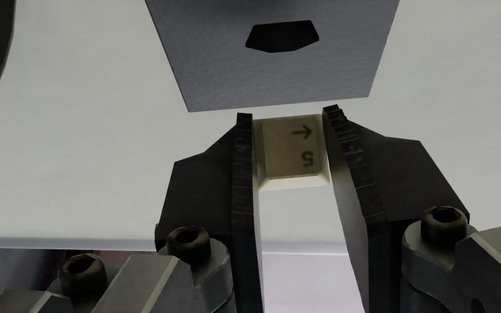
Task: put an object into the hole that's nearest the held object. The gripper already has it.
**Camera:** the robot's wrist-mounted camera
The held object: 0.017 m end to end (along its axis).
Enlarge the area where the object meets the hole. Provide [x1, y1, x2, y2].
[130, 0, 420, 290]
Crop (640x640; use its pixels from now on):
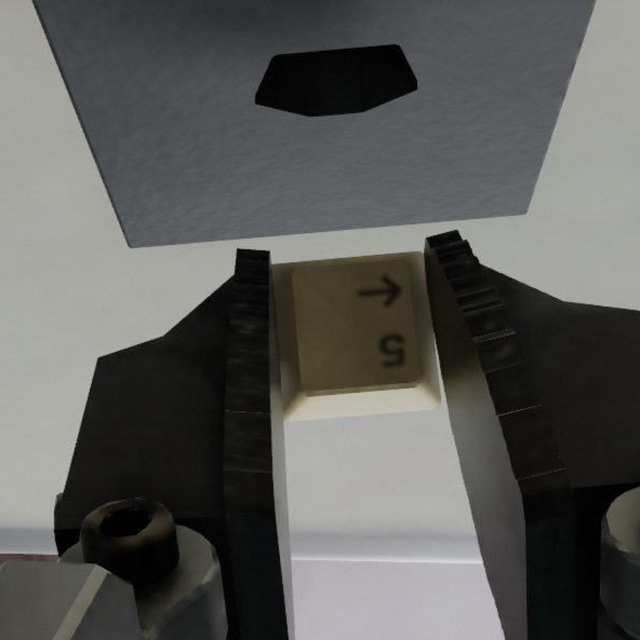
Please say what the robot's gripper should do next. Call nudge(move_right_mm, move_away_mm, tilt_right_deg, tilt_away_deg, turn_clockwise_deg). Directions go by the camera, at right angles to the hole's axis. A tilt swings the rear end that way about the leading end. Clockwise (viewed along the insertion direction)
nudge(0.8, 0.6, 0, -3, 0)
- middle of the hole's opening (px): x=336, y=83
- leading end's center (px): x=345, y=252
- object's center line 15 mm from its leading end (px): x=358, y=390
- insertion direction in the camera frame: [-0.07, -0.94, 0.32]
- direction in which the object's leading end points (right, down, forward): [-0.08, -0.96, 0.27]
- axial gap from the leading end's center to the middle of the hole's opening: 21 mm
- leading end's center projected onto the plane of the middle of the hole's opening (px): x=328, y=81
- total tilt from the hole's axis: 3 deg
